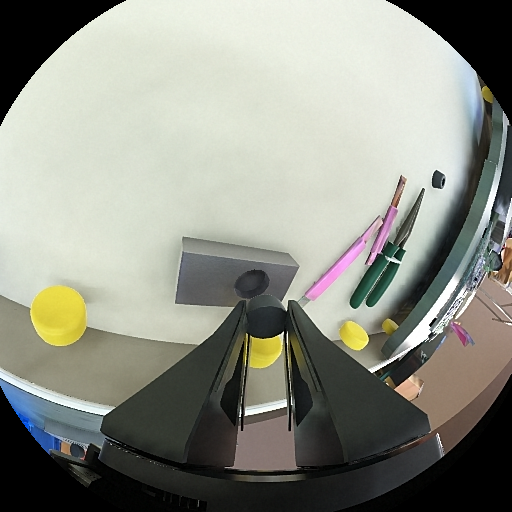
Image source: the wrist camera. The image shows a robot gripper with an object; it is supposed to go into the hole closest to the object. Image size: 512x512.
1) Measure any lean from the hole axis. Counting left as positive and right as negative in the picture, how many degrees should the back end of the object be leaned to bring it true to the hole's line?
-11°

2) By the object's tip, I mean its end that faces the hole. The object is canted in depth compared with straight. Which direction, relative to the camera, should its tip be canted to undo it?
Toward the camera

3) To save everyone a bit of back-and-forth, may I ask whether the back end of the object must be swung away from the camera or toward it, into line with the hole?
Away
